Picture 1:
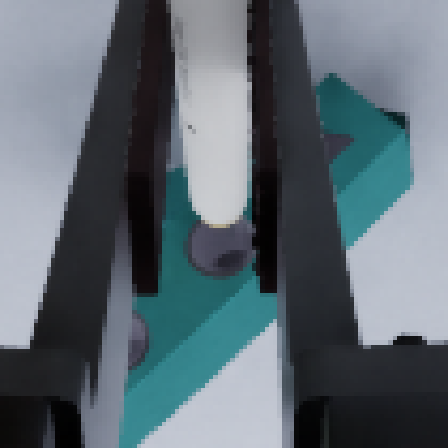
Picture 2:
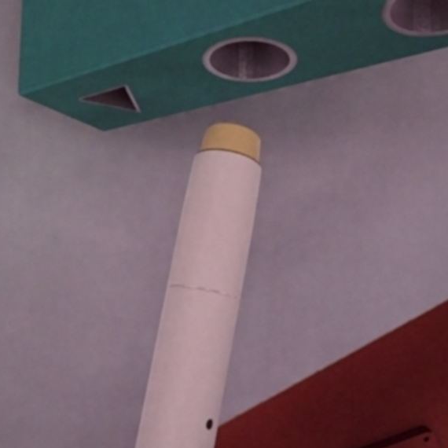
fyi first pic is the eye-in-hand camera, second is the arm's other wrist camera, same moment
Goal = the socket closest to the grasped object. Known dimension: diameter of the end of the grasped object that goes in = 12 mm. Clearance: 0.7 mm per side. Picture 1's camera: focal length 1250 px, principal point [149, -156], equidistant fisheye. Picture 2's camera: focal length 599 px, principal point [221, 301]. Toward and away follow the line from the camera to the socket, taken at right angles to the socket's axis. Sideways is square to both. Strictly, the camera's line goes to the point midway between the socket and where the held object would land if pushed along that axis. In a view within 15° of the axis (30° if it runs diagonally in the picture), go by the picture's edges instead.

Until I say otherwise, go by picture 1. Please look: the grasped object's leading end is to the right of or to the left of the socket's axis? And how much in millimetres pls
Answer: 3.1 mm right

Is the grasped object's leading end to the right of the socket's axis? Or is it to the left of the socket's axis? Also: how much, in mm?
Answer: 3.1 mm right

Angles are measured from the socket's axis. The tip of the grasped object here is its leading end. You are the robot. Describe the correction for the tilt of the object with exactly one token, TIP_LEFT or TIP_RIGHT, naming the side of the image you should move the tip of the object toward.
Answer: TIP_RIGHT

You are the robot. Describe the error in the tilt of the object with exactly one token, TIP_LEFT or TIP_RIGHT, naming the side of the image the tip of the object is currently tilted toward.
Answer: TIP_LEFT

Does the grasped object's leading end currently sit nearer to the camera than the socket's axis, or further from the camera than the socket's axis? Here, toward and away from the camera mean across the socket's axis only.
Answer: further

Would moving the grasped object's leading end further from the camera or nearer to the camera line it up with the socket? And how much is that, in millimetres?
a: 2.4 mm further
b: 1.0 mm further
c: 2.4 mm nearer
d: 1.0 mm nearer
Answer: c

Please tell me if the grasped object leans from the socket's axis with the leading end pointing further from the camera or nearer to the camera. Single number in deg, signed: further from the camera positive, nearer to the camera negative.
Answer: +6.0
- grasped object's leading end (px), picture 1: [220, 207]
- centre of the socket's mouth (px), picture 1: [221, 243]
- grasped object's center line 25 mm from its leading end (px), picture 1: [217, 158]
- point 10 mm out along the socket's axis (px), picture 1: [212, 225]
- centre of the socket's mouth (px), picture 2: [249, 61]
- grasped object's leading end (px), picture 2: [233, 134]
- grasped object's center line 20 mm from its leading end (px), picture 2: [212, 247]
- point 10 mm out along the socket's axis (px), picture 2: [248, 119]
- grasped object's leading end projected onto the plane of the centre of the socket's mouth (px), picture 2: [234, 69]
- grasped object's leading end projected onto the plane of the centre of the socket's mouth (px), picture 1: [229, 228]
